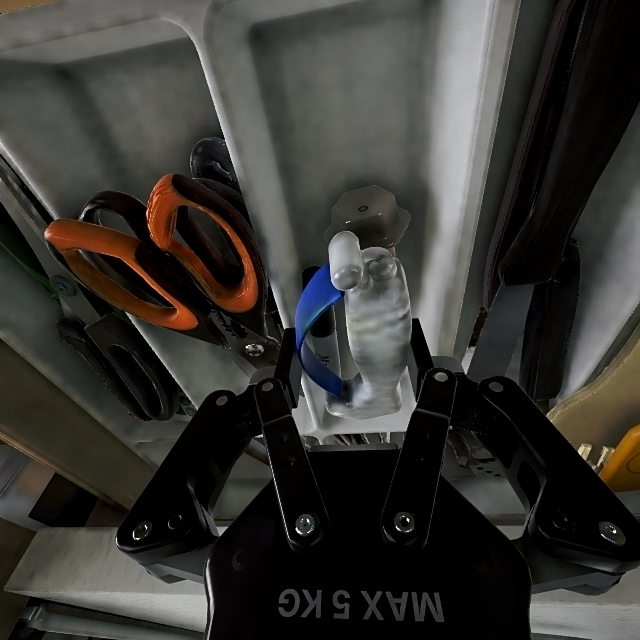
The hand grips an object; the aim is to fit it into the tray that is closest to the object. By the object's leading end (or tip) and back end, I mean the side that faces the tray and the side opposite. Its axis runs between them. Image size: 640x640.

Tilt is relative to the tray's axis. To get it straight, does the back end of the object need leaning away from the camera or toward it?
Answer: Toward the camera

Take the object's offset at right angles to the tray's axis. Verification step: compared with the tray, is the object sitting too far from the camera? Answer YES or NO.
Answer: YES

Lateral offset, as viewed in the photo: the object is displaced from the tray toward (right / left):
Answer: Left

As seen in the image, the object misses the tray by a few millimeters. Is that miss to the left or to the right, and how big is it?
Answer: To the left, 9 mm

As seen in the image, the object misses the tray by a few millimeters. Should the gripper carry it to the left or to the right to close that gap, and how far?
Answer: To the right, 9 mm
